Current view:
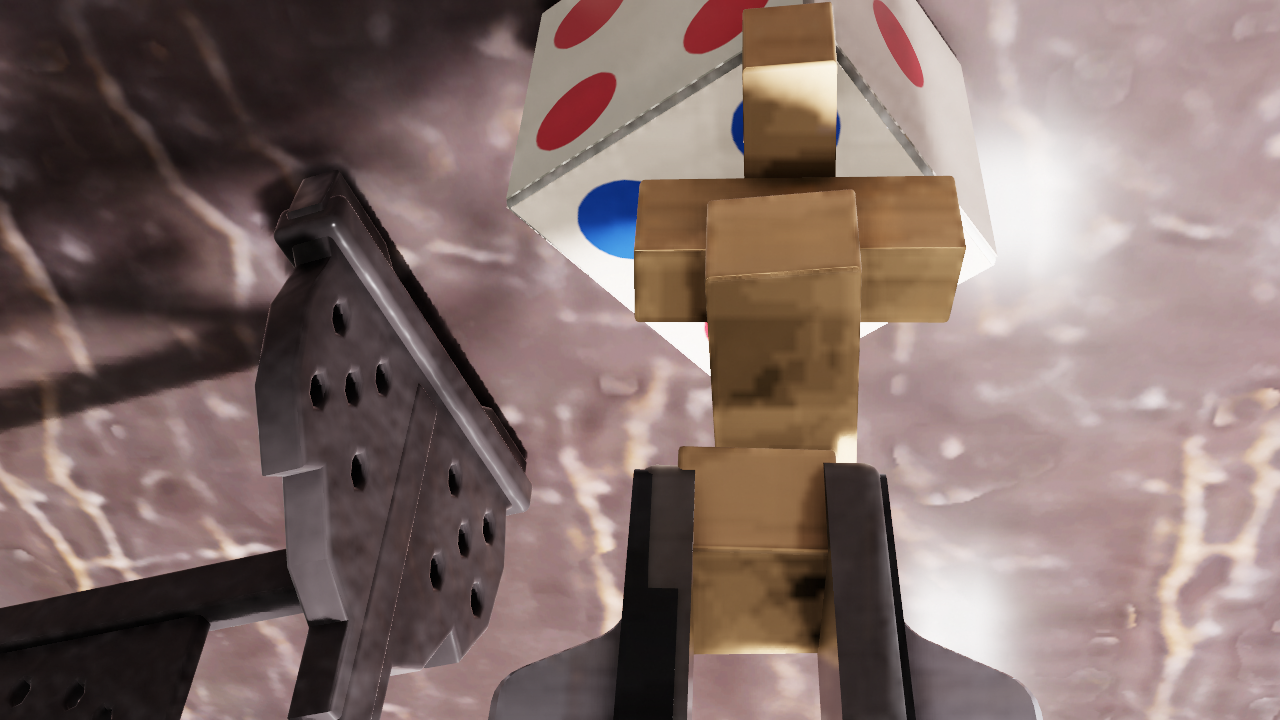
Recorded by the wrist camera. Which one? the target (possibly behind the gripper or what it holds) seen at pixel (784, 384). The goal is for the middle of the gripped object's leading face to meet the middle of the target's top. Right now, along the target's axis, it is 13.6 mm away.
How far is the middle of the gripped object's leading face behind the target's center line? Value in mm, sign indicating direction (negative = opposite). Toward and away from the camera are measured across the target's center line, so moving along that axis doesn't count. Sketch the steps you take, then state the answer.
Leading end at (759, 499), target at (784, 384)
Gap along the axis ≈ 13.6 mm
Pushed straight on, it lands at (758, 415)
Its miss has a component of 30.0 px away from the viewer
Scale that way ≈ 5.64 px/mm
Offset = 30.0 / 5.64 = 5.3 mm
So: 5.3
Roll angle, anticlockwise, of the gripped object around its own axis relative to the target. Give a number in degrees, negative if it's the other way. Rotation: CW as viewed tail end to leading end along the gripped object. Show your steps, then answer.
Across its leading end, its midline runs from (684, 501) to (834, 498)
Matched to the target, that would run from (684, 501) to (834, 498)
So it's rolled about 0°
So: 0
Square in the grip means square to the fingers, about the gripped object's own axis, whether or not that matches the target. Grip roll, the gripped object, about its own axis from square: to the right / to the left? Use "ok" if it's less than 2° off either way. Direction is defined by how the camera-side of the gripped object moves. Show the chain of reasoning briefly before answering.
Across its leading end, its midline runs from (684, 501) to (834, 498)
Square in the fingers, that would run from (684, 498) to (834, 500)
So it's rolled about 3° to the left
So: left
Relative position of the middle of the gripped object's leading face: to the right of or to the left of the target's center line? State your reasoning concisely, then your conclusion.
Leading end at (759, 499), target at (784, 384)
Gap along the axis ≈ 13.6 mm
Pushed straight on, it lands at (758, 415)
Its miss has a component of 26.1 px to the left
Scale that way ≈ 8.18 px/mm
Offset = 26.1 / 8.18 = 3.2 mm
So: left
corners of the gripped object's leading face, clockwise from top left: (678, 444), (835, 440), (833, 551), (689, 554)
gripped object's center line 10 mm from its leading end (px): (760, 568)
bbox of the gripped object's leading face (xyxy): [678, 440, 835, 554]
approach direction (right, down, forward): [0.05, -0.70, 0.71]
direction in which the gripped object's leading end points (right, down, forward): [0.04, -0.71, 0.71]
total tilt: 1°
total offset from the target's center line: 6.2 mm
